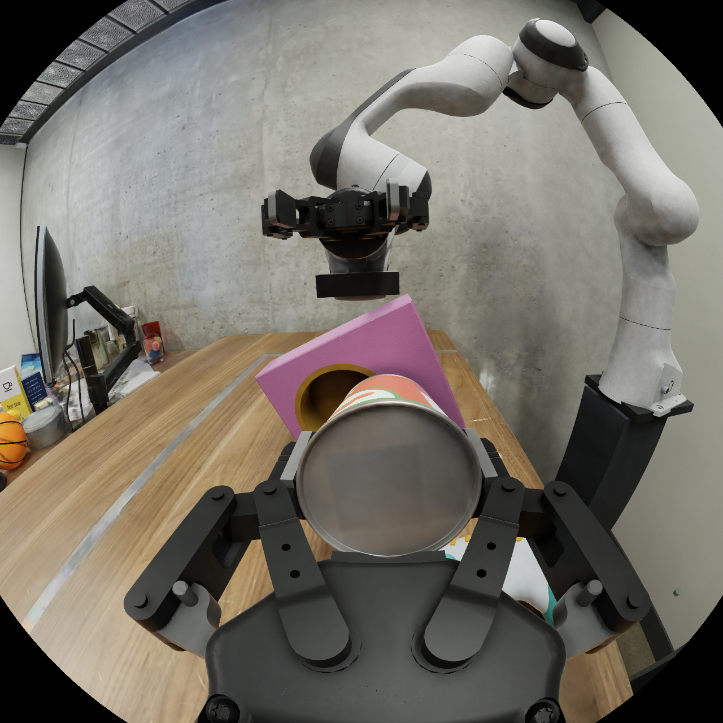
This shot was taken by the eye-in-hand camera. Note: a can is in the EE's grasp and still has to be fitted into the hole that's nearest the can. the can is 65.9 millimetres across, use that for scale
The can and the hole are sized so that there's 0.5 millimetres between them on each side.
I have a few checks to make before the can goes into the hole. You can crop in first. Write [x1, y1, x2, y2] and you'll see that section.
[210, 310, 550, 650]
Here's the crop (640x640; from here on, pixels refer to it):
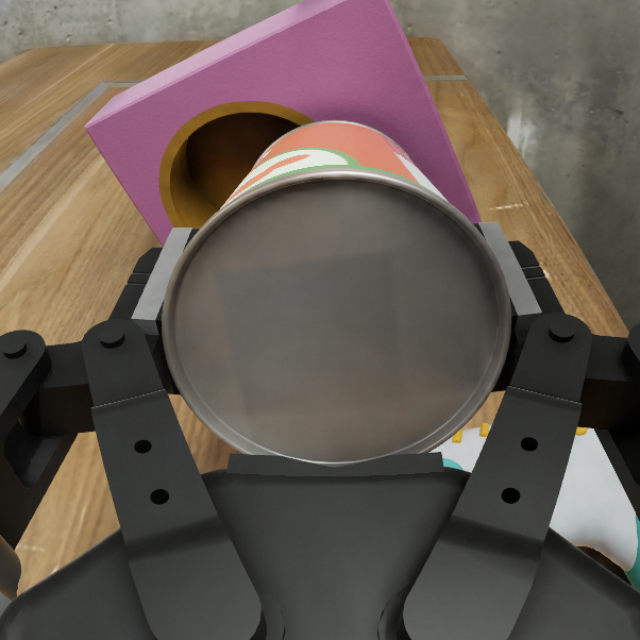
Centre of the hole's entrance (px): (254, 193)
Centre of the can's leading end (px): (334, 211)
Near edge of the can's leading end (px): (345, 120)
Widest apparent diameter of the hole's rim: 173 px
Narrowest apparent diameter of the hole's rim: 149 px
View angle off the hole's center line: 30.6°
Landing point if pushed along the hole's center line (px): (333, 191)
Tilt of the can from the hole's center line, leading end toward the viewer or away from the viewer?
Away
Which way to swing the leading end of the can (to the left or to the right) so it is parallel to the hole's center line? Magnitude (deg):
2.4° left
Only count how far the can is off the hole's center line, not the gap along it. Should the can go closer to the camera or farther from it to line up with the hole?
Farther
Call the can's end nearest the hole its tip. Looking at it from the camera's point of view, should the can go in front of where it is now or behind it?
behind
